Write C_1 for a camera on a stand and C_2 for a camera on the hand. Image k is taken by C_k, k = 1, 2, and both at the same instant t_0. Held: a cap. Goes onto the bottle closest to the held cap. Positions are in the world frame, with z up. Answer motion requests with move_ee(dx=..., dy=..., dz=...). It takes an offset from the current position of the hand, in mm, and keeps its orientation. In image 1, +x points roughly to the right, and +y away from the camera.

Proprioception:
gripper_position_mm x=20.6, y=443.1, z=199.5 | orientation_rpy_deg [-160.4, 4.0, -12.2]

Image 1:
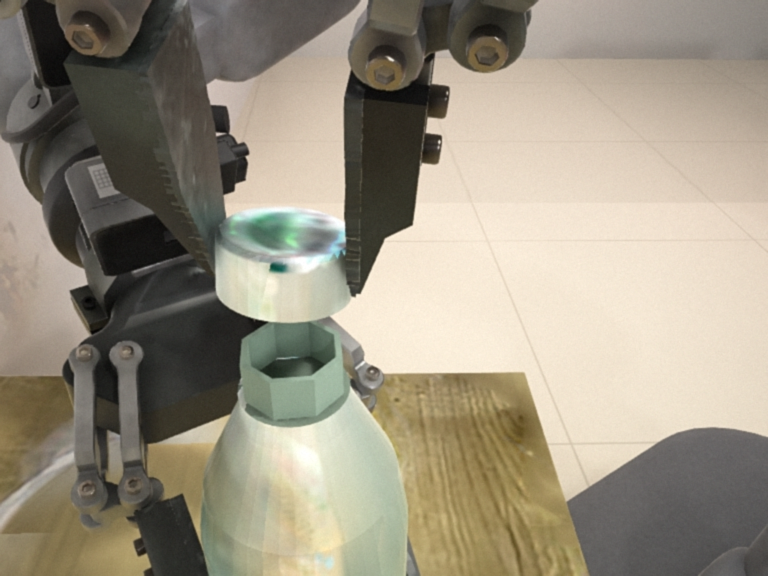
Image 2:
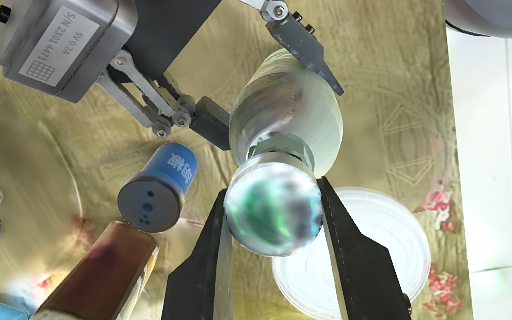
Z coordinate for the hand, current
199.5 mm

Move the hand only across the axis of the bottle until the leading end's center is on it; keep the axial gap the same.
move_ee(dx=0.3, dy=-0.6, dz=0.0)
